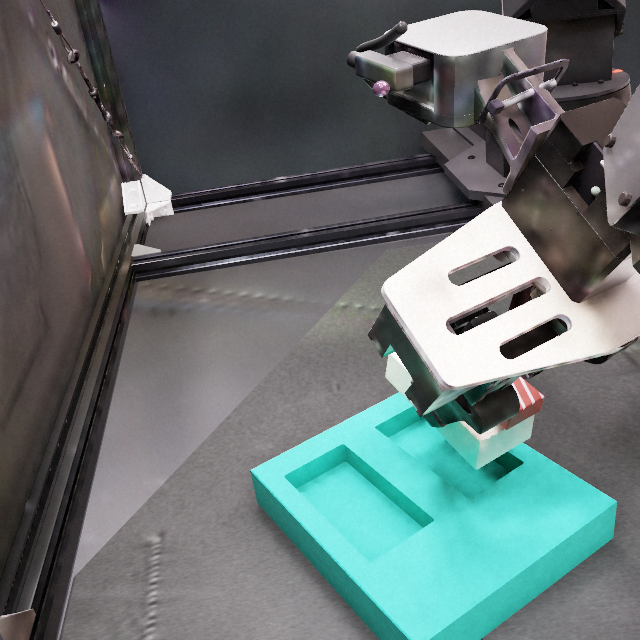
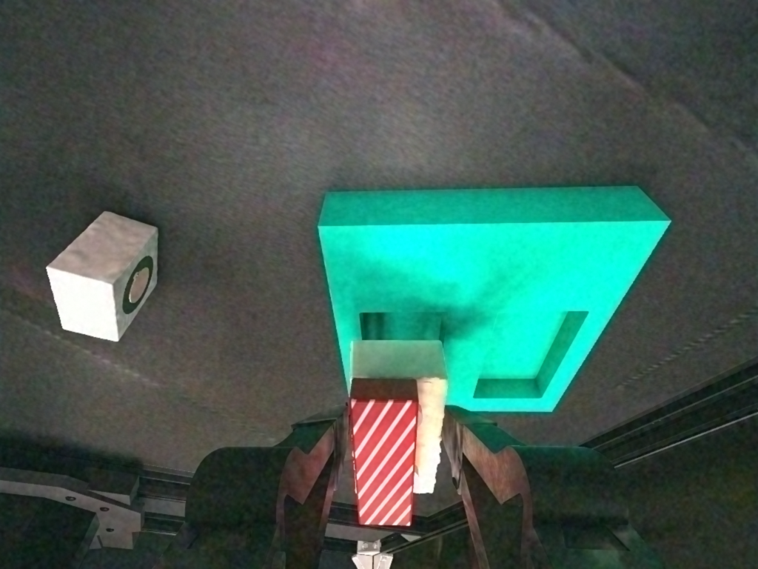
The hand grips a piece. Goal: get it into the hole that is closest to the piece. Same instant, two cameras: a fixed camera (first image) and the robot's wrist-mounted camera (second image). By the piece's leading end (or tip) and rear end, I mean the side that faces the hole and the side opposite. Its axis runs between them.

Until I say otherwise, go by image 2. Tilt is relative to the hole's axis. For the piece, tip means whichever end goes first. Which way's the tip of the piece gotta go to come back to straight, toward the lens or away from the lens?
Toward

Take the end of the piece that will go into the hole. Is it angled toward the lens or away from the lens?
Away from the lens

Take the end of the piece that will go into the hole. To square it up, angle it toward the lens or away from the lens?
Toward the lens

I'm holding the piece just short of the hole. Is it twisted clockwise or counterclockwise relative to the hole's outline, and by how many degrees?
Clockwise, 2 degrees.

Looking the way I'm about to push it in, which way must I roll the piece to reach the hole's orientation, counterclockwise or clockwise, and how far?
Counterclockwise, 2°.

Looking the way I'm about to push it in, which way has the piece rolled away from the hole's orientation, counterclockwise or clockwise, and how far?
Clockwise, 2°.

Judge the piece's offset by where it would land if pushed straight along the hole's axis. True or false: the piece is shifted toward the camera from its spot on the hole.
True

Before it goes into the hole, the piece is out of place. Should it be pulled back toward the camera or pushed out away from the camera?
Pushed out

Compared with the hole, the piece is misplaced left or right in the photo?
Left
